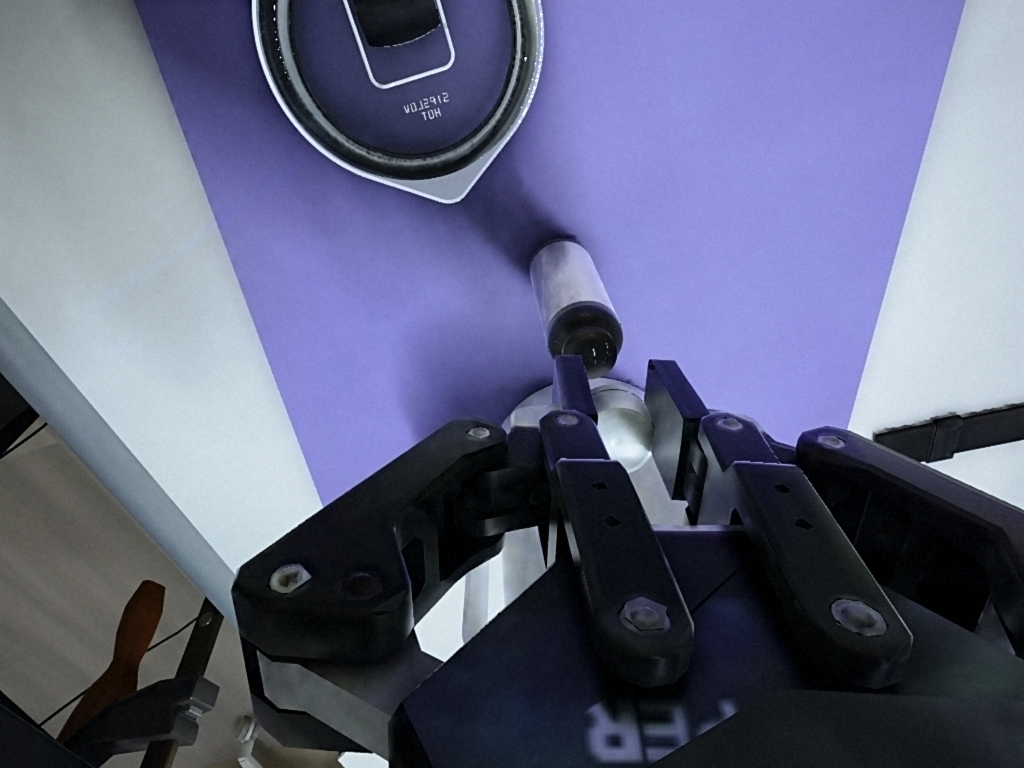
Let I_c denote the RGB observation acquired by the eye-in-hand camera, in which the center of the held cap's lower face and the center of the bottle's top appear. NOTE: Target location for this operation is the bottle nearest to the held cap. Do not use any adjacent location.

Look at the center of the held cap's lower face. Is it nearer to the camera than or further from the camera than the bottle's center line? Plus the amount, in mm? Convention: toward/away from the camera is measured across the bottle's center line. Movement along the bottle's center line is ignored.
Further, 7.8 mm

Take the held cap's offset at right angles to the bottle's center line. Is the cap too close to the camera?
No.

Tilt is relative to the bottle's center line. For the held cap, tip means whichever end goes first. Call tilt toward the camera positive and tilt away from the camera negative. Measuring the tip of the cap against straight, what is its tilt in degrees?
-10°

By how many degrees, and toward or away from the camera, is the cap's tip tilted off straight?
10 degrees, away from the camera.

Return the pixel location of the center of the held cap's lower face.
[609, 418]

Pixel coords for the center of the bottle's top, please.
[590, 357]

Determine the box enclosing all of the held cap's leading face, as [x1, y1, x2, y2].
[571, 383, 647, 451]

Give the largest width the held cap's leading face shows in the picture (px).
78 px

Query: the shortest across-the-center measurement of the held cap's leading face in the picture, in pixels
67 px

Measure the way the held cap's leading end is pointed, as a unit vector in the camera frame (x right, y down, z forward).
[-0.01, -0.43, 0.90]

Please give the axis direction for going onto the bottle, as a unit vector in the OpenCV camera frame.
[-0.07, -0.56, 0.82]

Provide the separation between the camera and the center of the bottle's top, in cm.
18.9 cm

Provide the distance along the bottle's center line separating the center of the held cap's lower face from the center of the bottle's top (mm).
20.5 mm

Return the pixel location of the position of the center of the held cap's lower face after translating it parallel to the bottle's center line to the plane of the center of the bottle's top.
[595, 378]

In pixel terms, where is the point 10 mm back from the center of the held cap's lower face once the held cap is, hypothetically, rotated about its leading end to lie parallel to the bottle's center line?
[616, 441]
